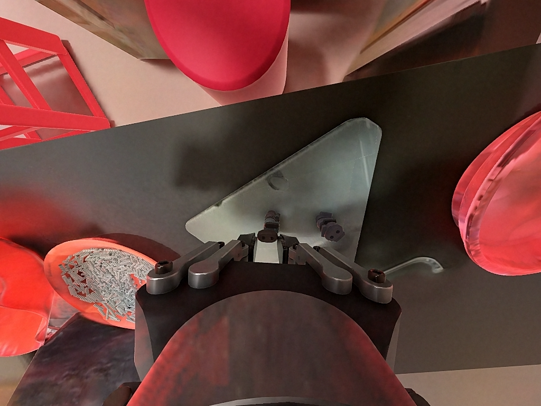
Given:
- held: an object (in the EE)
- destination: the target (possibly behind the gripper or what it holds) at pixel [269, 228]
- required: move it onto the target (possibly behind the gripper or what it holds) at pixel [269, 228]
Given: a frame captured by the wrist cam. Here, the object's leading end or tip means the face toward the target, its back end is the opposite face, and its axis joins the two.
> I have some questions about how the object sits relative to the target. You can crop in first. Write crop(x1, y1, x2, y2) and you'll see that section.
crop(240, 190, 340, 290)
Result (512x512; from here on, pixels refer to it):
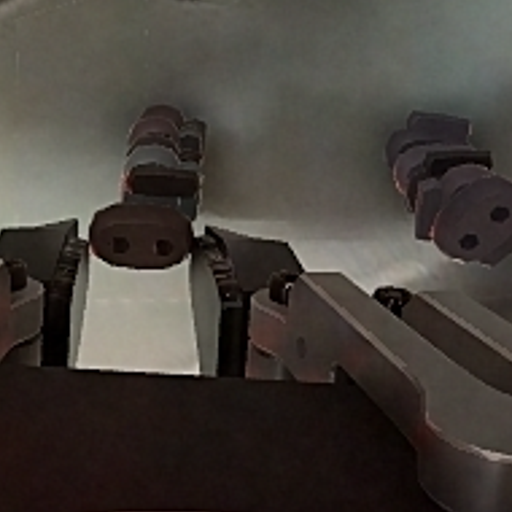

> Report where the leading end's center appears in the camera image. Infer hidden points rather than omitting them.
(141, 225)

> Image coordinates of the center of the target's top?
(150, 199)

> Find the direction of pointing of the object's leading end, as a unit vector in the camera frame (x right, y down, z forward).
[-0.01, -0.44, 0.90]

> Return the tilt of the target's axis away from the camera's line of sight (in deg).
33 degrees

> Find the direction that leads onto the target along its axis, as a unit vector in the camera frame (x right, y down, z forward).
[0.01, -0.40, 0.91]

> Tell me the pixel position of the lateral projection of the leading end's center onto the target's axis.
(150, 224)

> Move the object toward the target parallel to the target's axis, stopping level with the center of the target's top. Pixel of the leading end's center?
(142, 200)
